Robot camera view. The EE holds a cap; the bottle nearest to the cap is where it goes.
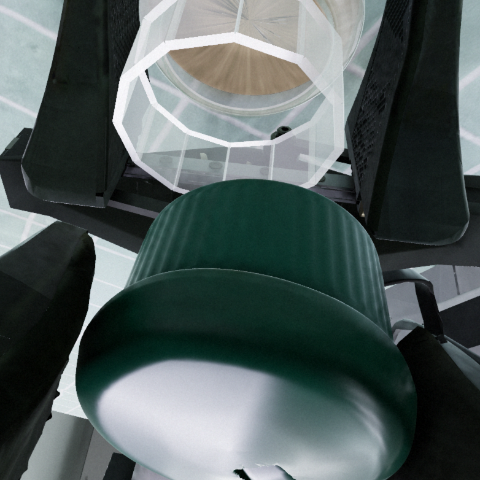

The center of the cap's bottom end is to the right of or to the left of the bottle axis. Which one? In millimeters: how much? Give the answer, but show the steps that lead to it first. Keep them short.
Leading end at (256, 273), bottle at (225, 136)
Gap along the axis ≈ 12.4 mm
Pushed straight on, it lands at (263, 204)
Its miss has a component of 46.2 px right
Scale that way ≈ 6.84 px/mm
Offset = 46.2 / 6.84 = 6.8 mm
=> right, 6.8 mm
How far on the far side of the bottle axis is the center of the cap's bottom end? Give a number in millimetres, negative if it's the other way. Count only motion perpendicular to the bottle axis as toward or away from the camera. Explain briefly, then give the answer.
Leading end at (256, 273), bottle at (225, 136)
Gap along the axis ≈ 12.4 mm
Pushed straight on, it lands at (263, 204)
Its miss has a component of 62.1 px to the far side
Scale that way ≈ 4.46 px/mm
Offset = 62.1 / 4.46 = 13.9 mm
=> 13.9
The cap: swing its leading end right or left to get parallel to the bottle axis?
left
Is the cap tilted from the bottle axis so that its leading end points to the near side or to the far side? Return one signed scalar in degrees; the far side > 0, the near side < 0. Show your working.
If it were straight, the cap would be seen about 61° from end-on
It's seen about 46° from end-on
Its rear end leans 61 - 46 = 15° to the near side, so its leading end points to the far side
=> 15
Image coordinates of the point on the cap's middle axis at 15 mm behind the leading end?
(245, 364)
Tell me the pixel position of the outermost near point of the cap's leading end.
(274, 178)
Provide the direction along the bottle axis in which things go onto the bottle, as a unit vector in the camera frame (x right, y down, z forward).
[0.15, -0.81, 0.57]
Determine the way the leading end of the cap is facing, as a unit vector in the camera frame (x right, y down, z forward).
[0.18, -0.62, 0.76]
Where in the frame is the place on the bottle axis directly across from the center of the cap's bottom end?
(212, 210)
